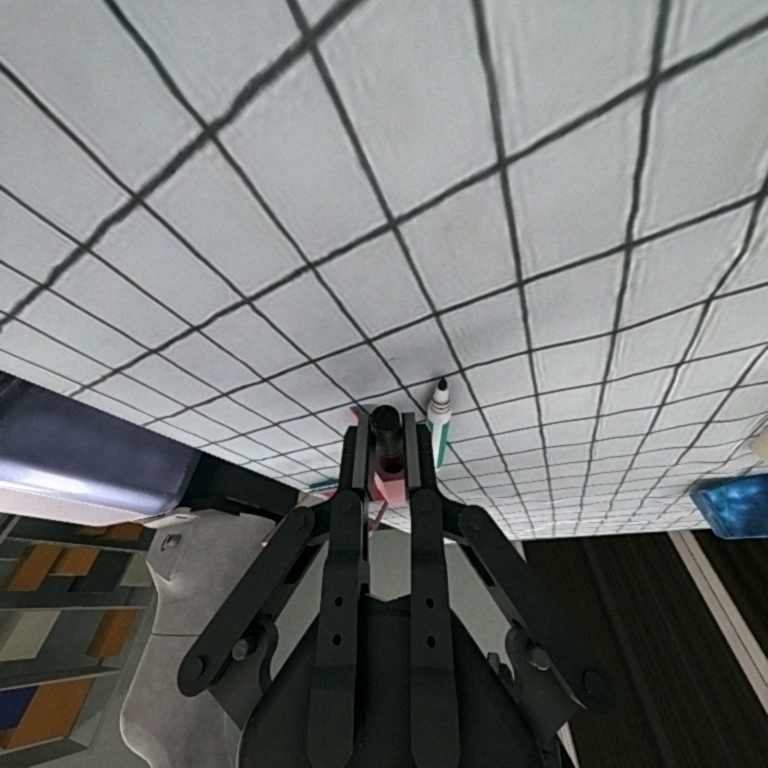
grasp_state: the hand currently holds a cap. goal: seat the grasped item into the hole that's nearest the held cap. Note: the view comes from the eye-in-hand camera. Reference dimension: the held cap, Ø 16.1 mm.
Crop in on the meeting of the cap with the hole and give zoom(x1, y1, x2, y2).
zoom(320, 360, 460, 500)
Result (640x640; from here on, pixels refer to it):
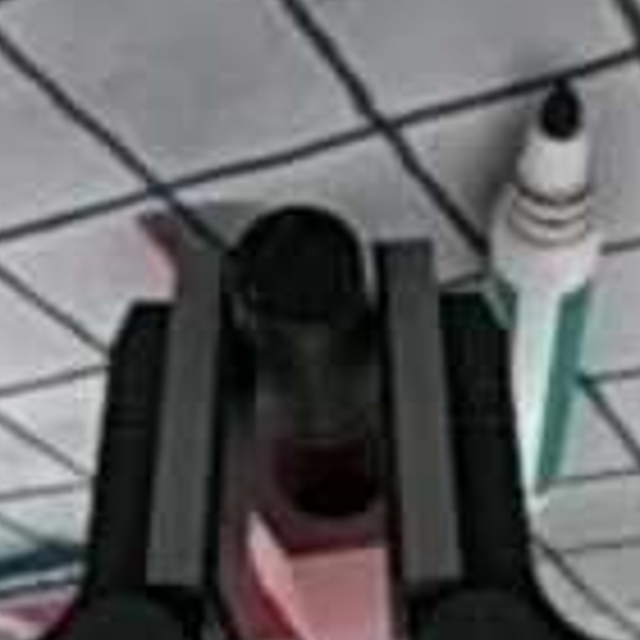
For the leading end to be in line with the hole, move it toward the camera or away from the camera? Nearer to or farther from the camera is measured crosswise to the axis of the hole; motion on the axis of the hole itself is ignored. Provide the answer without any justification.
toward
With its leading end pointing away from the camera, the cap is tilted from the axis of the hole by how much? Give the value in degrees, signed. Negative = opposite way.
10
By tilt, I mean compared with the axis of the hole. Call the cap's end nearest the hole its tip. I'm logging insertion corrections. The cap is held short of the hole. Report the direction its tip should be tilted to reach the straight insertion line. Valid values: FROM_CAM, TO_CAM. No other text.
TO_CAM
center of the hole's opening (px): (332, 457)
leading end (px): (323, 387)
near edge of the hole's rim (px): (343, 518)
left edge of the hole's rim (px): (271, 468)
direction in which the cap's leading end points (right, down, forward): [0.08, 0.47, 0.88]
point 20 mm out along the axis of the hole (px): (322, 395)
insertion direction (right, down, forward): [0.09, 0.61, 0.79]
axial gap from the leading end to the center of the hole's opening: 17 mm
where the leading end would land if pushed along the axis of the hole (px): (331, 439)
